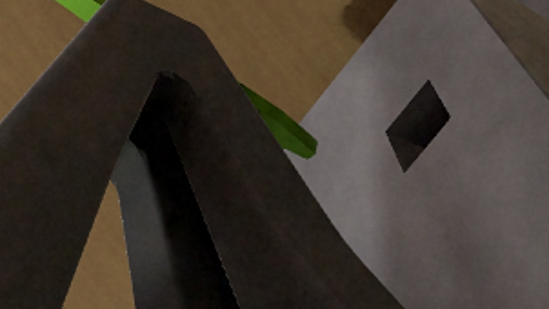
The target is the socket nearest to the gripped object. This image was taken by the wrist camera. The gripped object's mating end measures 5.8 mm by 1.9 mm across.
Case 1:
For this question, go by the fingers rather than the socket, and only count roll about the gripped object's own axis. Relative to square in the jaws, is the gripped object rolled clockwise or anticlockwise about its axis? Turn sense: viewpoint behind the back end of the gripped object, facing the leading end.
clockwise

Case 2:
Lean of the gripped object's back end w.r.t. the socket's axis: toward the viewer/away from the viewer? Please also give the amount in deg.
14° away

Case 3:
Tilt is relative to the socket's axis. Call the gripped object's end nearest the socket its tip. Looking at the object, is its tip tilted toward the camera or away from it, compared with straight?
toward

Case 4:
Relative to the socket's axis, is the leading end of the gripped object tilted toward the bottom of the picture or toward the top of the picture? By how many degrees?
9° down

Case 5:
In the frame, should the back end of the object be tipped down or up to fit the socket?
down

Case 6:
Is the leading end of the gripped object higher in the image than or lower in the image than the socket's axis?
lower

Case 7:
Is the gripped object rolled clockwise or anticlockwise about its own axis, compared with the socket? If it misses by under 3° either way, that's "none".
clockwise

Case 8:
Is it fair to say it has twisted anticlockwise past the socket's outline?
No

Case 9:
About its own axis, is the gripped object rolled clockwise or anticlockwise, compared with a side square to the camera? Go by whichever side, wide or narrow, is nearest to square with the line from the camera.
anticlockwise

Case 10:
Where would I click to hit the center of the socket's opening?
(416, 124)

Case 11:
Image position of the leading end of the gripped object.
(313, 150)

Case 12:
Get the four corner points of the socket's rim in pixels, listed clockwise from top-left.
(428, 78), (451, 117), (404, 173), (385, 131)

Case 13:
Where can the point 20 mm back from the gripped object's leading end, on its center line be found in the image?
(194, 76)

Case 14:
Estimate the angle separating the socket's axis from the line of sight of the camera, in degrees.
46

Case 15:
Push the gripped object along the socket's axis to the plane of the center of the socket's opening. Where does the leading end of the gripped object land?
(400, 184)
